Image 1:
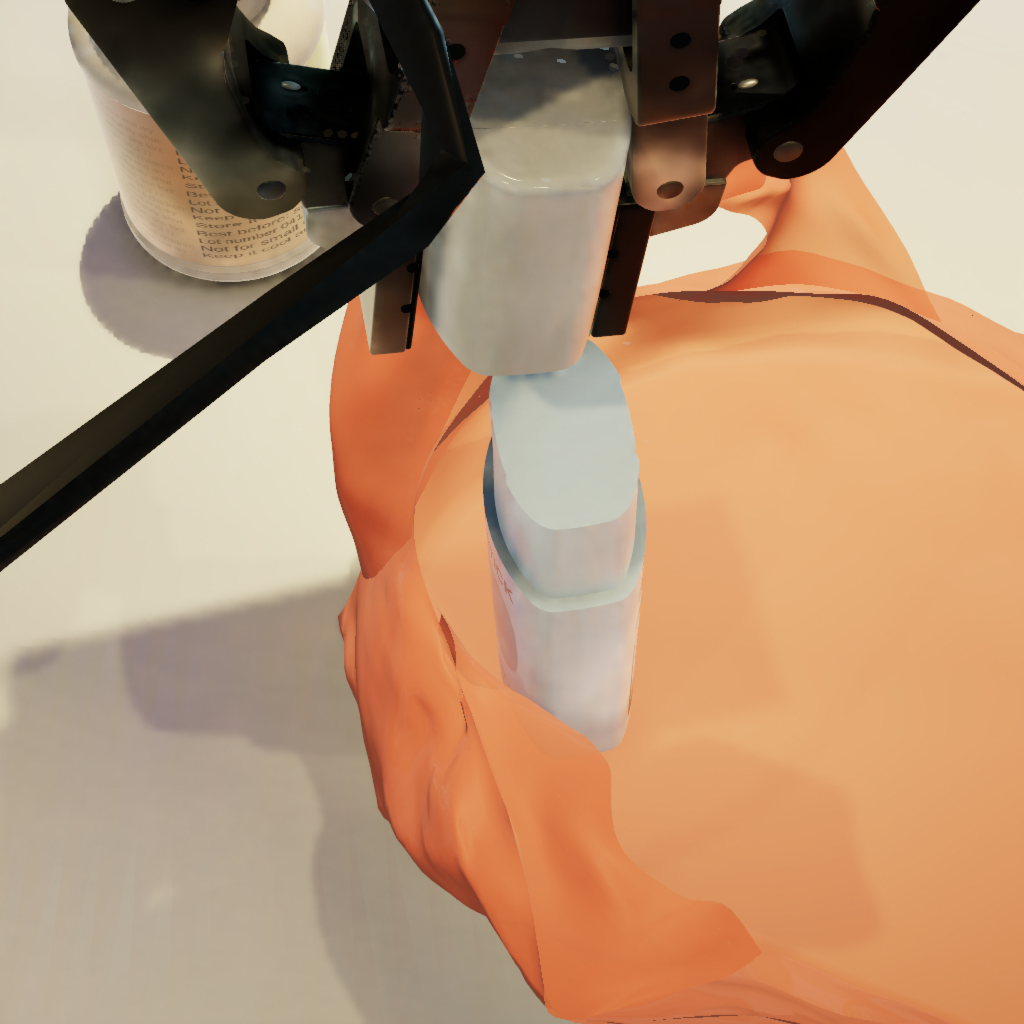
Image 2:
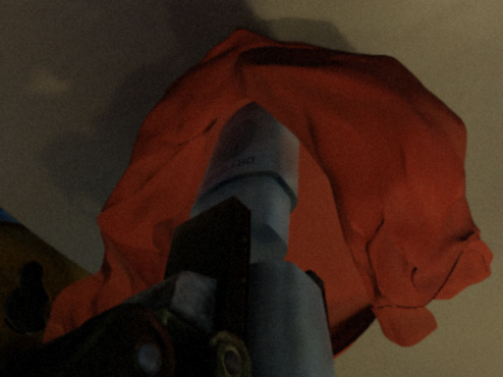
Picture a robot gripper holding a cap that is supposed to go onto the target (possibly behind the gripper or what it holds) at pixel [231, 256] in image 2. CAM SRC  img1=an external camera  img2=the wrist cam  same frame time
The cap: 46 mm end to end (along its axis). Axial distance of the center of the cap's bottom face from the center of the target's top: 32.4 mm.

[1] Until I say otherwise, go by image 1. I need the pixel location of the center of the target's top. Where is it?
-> (563, 429)
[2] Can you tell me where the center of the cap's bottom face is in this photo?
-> (502, 267)
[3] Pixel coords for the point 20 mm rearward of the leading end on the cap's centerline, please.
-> (513, 186)
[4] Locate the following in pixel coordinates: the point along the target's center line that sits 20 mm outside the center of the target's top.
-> (562, 368)
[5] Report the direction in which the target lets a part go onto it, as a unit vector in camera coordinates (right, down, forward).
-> [0.03, 0.48, 0.88]
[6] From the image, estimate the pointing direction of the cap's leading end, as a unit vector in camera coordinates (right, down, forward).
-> [-0.10, 0.55, 0.83]
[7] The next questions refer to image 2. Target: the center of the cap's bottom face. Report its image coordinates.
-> (236, 307)
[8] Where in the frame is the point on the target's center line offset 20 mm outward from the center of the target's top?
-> (221, 302)
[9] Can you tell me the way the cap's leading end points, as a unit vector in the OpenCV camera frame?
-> [-0.02, -0.64, 0.76]
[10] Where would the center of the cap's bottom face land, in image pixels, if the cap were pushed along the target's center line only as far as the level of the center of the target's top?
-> (250, 227)
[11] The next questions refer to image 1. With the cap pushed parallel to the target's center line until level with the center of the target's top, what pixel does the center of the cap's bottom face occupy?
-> (508, 372)
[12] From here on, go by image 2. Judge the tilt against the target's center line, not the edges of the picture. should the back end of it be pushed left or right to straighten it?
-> left
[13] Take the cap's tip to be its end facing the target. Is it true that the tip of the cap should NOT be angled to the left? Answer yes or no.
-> yes
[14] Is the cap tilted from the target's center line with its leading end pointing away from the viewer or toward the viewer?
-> toward
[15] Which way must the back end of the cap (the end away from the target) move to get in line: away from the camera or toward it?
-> Toward it
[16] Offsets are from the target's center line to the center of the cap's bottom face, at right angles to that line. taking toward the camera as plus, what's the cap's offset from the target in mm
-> +15.0 mm
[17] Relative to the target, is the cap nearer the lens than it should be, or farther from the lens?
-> Nearer
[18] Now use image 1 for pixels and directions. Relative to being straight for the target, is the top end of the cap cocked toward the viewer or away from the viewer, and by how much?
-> Away from the viewer, 4.9°
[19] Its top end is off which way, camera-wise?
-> Away from the camera.
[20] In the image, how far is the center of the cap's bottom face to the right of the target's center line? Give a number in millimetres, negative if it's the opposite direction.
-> -9.5
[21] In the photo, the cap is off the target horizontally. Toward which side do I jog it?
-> The right side
